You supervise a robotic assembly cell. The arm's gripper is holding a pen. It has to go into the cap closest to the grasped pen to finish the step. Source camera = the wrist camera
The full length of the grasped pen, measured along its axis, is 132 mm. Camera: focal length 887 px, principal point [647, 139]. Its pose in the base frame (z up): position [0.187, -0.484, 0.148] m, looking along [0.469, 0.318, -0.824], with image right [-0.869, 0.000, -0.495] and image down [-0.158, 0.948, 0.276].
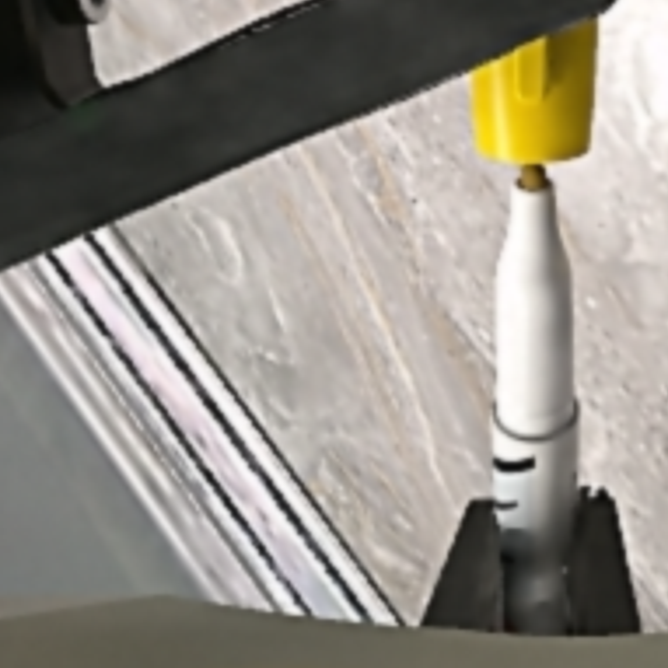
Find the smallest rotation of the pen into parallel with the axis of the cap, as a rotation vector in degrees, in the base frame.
[10, 0, 7]
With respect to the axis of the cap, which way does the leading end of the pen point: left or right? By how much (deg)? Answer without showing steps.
left, 0.6 degrees
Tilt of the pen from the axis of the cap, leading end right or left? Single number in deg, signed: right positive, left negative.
-0.6
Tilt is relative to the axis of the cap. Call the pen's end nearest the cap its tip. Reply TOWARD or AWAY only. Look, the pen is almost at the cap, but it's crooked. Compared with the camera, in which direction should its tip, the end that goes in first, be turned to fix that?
AWAY
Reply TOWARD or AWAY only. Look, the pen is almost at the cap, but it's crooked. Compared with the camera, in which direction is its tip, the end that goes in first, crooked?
TOWARD
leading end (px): [533, 158]
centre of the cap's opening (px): [533, 147]
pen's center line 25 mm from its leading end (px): [535, 358]
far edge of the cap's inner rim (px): [533, 135]
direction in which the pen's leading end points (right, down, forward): [0.05, -0.89, -0.46]
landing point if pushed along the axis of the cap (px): [533, 147]
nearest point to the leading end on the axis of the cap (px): [533, 158]
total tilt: 12.2 degrees
